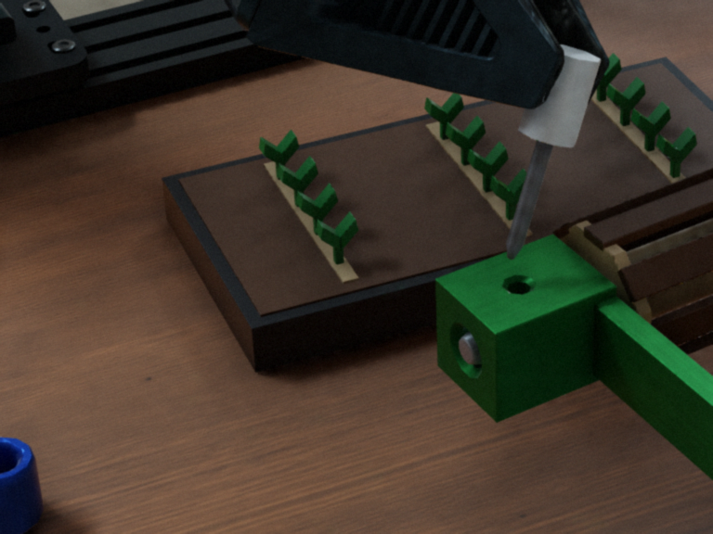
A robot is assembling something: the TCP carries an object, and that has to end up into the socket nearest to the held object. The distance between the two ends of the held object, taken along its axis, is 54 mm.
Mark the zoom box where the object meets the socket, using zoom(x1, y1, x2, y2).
zoom(410, 150, 590, 330)
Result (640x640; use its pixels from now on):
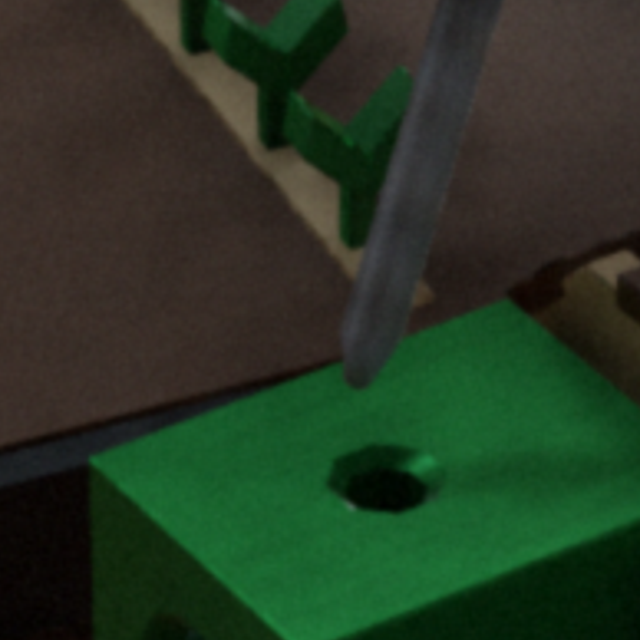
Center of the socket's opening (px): [386, 478]
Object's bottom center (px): [355, 387]
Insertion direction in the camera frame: [0.04, 0.82, 0.58]
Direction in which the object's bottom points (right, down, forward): [-0.26, 0.93, 0.28]
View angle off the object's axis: 75°
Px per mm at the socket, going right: 14.3
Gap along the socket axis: 7 mm
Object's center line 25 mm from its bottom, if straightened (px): [354, 86]
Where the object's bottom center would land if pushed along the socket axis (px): [355, 463]
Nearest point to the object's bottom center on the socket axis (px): [386, 402]
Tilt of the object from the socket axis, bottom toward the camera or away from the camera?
Toward
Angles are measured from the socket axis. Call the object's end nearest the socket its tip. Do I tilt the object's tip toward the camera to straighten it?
No.
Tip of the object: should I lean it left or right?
Right.
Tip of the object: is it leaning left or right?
Left.
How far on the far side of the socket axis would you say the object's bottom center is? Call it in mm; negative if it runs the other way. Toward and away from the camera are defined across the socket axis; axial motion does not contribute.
+2
